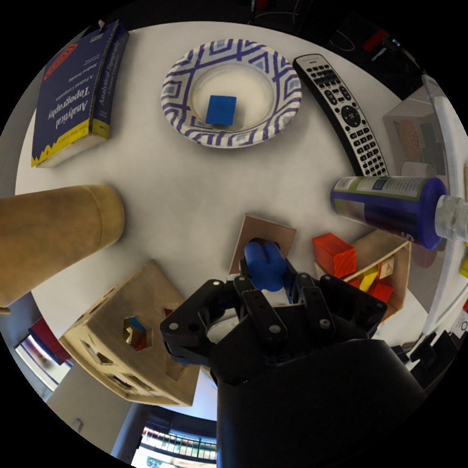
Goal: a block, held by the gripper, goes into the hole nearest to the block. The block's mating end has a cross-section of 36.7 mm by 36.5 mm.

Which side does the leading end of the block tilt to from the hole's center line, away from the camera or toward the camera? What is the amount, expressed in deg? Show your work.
If it were straight, the block would be seen about 24° from end-on
It's seen about 29° from end-on
Its back end leans 29 - 24 = 5° away from the camera, so its leading end points toward the camera
Answer: toward, 5 degrees
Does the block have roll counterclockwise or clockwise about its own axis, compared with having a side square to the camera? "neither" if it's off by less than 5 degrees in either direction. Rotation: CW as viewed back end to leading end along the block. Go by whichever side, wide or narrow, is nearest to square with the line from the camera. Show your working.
Across its leading end, its midline runs from (244, 257) to (276, 257)
Square to the camera, that would run from (244, 262) to (276, 251)
So it's rolled about 21° clockwise
Answer: clockwise
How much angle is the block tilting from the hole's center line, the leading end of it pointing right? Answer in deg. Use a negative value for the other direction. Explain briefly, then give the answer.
Leading end at (260, 257)
30 mm back along its center line: (265, 271)
If it were straight, that would be at (263, 269)
The difference has a component of 0.9 px right
At about 1.06 px/mm, that's 0.9 / 1.06 = 0.8 mm
Its back end leans asin(0.8 / 30) = 2° that way, so its leading end points left
Answer: -2
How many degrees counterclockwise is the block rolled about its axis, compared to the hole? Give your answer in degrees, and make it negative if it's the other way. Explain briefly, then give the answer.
Across its leading end, its midline runs from (244, 257) to (276, 257)
Matched to the hole, that would run from (244, 253) to (275, 260)
So it's rolled about 13° counterclockwise
Answer: +13
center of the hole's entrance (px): (262, 255)
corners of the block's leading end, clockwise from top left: (244, 241), (278, 241), (274, 270), (243, 271)
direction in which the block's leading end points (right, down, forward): [-0.02, -0.35, 0.94]
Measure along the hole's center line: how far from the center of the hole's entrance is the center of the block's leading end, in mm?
Unclear from this far: about 0 to 7 mm. A closer look would settle it.
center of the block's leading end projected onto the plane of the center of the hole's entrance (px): (260, 255)
